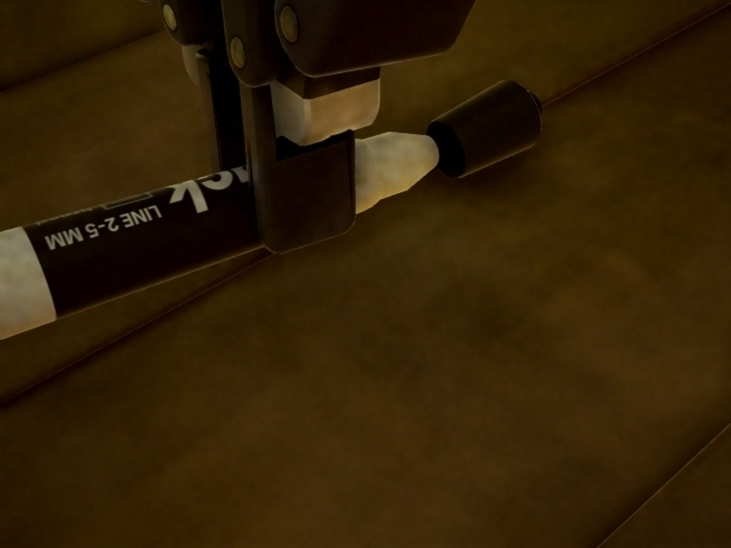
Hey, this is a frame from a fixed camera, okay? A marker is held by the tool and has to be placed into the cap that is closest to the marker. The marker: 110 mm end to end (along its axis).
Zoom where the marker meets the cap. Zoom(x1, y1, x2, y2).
zoom(370, 90, 520, 240)
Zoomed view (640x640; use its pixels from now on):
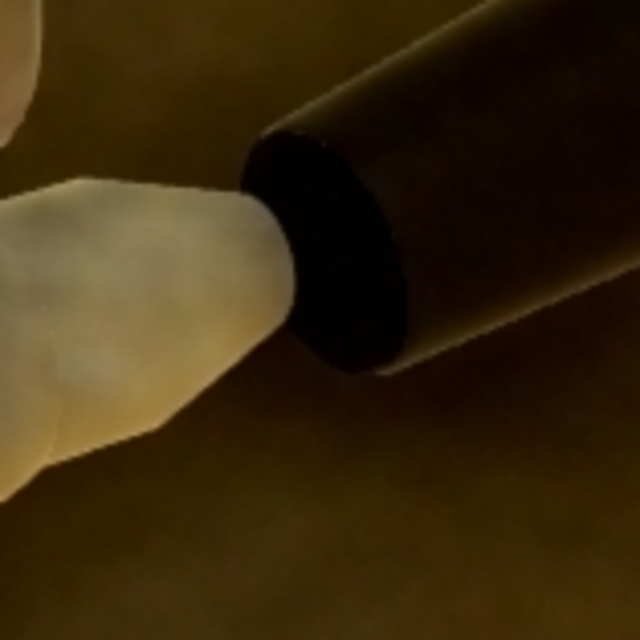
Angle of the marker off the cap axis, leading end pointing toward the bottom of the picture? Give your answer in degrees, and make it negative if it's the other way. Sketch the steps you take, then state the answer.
Leading end at (249, 263)
10 mm back along its center line: (108, 306)
If it were straight, that would be at (109, 333)
The difference has a component of 23.4 px toward the top of the picture
At about 18.1 px/mm, that's 23.4 / 18.1 = 1.3 mm
Its rear end leans asin(1.3 / 10) = 7° that way, so its leading end points toward the bottom of the picture
Final answer: 7
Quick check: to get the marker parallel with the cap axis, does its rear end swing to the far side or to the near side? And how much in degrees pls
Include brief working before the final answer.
If it were straight, the marker would be seen about 60° from end-on
It's seen about 54° from end-on
Its rear end leans 60 - 54 = 6° to the near side, so its leading end points to the far side
Final answer: 6° to the far side
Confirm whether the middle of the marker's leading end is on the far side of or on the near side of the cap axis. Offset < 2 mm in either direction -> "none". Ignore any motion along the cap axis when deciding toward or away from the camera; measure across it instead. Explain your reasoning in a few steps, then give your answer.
Leading end at (249, 263), cap at (325, 252)
Gap along the axis ≈ 2.7 mm
Pushed straight in, it lands at (286, 244)
Its miss has a component of 32.1 px to the far side
Scale that way ≈ 9.24 px/mm
Offset = 32.1 / 9.24 = 3.5 mm
Final answer: far side
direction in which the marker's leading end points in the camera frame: [0.82, -0.32, 0.47]
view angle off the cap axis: 59°
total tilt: 10°
